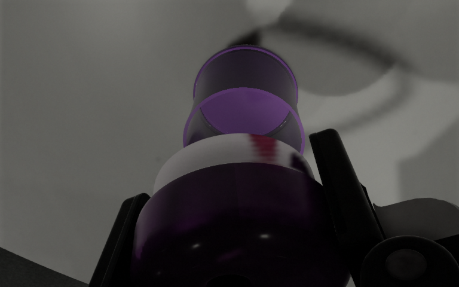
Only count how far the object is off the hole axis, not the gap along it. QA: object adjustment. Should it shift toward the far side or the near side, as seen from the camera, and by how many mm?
Far side, 11.1 mm

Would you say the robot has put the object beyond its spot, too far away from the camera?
No

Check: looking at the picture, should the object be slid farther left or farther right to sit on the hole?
Farther right

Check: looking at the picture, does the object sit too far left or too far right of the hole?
Too far left

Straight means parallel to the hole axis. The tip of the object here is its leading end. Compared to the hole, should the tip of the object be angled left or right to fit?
Right.

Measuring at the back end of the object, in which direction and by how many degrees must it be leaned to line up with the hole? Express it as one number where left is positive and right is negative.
+7°

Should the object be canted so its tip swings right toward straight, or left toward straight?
Right

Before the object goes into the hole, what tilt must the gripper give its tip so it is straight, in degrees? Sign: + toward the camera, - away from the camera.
-11°

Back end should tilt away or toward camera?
toward

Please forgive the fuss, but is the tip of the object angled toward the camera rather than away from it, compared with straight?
Yes
